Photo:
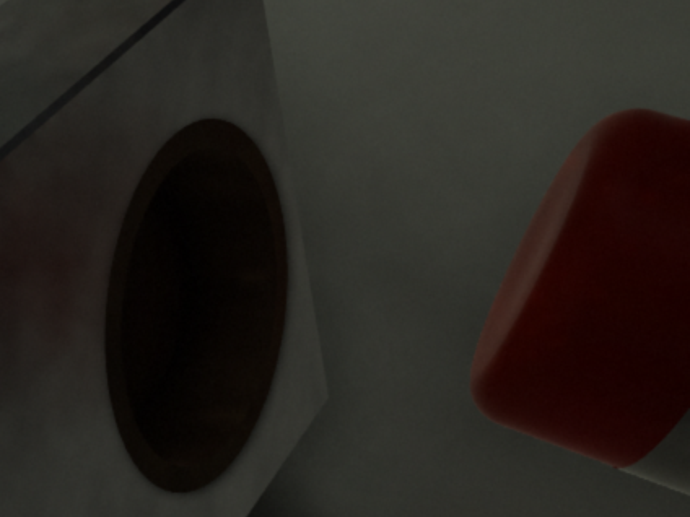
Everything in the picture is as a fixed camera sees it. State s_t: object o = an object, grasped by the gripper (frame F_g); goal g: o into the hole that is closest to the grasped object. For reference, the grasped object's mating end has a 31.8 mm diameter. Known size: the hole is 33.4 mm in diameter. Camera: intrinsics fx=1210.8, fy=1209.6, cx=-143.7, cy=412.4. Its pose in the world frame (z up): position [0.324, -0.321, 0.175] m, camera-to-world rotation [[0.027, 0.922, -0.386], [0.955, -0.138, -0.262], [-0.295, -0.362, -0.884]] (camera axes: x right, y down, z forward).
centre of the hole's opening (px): (205,309)
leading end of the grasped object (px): (527,258)
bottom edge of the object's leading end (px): (461,401)
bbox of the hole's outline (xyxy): [121, 147, 276, 465]
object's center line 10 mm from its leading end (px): (637,294)
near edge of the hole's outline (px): (121,308)
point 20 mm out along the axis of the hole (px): (401,323)
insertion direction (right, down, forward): [-0.73, -0.13, 0.68]
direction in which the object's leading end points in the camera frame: [-0.87, -0.38, 0.31]
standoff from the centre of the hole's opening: 26.7 mm
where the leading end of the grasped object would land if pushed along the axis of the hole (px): (265,249)
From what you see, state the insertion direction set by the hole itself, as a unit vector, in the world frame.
[-0.40, -0.85, -0.34]
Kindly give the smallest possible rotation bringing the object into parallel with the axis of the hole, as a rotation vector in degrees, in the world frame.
[24, -13, 4]
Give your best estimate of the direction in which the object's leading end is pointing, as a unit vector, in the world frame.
[-0.49, -0.86, 0.12]
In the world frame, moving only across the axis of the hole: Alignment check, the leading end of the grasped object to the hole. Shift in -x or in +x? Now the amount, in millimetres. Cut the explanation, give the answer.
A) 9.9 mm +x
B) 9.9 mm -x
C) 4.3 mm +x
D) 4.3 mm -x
A
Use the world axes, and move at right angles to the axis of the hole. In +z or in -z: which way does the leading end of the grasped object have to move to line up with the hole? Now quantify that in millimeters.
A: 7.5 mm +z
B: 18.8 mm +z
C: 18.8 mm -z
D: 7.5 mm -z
A
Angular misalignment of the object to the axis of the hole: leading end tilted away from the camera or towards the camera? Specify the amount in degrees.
22 degrees towards
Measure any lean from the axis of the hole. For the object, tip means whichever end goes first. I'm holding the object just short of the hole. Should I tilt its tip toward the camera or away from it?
Away from the camera.
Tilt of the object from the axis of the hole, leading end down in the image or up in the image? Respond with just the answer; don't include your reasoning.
up
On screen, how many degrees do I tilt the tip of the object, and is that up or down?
17°, down
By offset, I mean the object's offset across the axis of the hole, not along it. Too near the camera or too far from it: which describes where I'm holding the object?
Too far from it.
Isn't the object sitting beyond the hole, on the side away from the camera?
Yes
